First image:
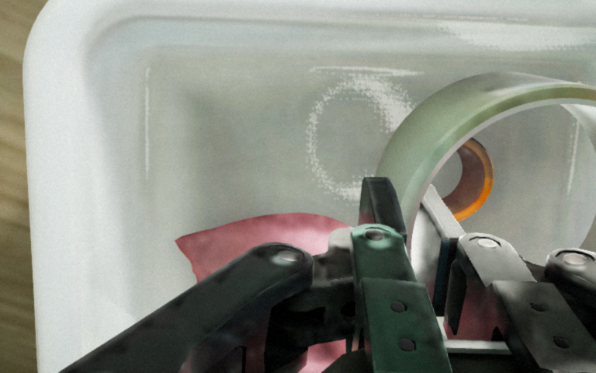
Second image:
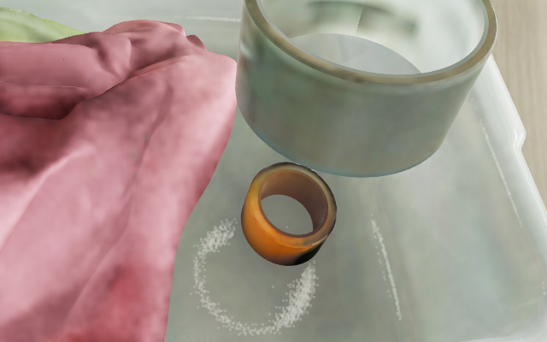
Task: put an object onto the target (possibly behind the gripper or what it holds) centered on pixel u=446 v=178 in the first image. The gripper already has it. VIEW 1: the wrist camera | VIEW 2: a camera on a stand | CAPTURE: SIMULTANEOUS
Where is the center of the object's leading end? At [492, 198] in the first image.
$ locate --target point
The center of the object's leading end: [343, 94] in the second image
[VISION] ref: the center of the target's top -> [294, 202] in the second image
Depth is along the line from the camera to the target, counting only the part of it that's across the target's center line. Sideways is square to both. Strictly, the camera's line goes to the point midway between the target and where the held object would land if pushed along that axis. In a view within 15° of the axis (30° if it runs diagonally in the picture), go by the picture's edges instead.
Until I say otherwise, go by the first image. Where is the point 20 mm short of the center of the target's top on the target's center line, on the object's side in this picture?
[463, 186]
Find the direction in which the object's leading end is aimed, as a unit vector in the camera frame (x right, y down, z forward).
[-0.01, -0.26, 0.96]
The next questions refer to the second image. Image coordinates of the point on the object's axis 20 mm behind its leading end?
[355, 55]
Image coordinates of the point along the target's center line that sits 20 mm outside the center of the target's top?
[304, 181]
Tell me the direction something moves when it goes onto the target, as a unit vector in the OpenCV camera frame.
[-0.21, 0.52, 0.83]
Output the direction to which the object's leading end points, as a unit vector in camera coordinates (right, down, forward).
[-0.11, 0.61, 0.79]
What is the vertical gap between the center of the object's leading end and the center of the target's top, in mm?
70.1 mm
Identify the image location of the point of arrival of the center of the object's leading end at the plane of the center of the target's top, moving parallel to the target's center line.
[300, 182]
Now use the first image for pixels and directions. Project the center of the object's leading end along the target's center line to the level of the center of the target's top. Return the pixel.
[425, 167]
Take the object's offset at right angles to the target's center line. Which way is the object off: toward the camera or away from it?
Toward the camera, 12.2 mm.
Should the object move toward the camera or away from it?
away
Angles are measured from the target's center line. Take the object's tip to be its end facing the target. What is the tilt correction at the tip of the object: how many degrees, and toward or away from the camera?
4° toward the camera
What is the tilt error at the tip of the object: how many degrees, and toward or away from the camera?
4° away from the camera
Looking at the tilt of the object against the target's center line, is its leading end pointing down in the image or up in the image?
Up
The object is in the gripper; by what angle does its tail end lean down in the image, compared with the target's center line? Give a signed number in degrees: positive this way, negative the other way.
7
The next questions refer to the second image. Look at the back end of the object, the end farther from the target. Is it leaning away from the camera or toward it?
Away
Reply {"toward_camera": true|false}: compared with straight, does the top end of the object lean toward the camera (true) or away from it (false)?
{"toward_camera": false}
